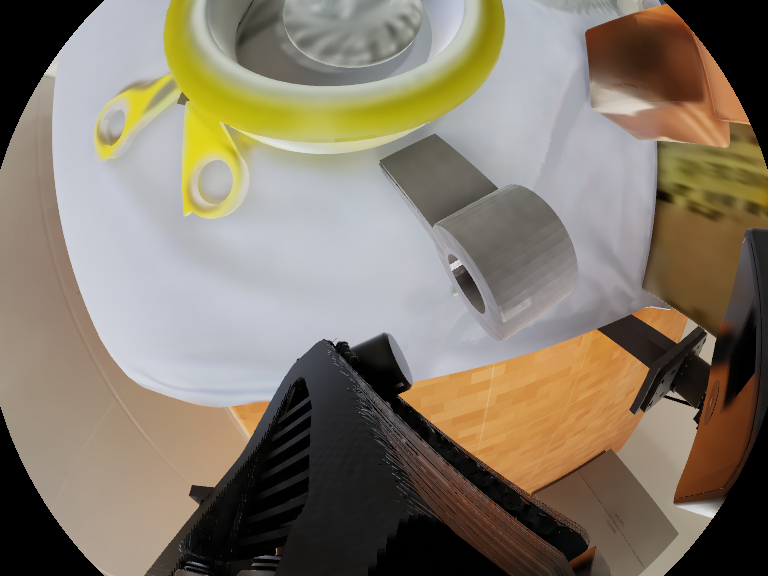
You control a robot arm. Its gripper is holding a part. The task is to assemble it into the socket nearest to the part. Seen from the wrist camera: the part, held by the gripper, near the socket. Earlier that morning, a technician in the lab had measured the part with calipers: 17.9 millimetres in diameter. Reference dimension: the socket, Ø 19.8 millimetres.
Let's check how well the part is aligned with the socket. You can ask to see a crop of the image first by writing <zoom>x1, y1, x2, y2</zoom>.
<zoom>310, 200, 530, 420</zoom>
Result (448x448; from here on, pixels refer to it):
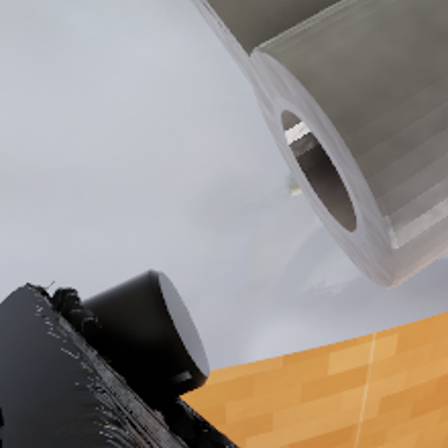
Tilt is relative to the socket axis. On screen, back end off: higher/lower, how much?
Higher, 4.1°
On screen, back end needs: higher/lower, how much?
Lower, 4.1°
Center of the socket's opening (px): (318, 171)
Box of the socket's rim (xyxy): [281, 110, 357, 232]
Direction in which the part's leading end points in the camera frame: [0.89, -0.44, -0.10]
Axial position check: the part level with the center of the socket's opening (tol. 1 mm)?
No
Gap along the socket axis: 26.8 mm
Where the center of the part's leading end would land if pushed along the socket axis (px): (351, 226)
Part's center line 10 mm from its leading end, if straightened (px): (122, 356)
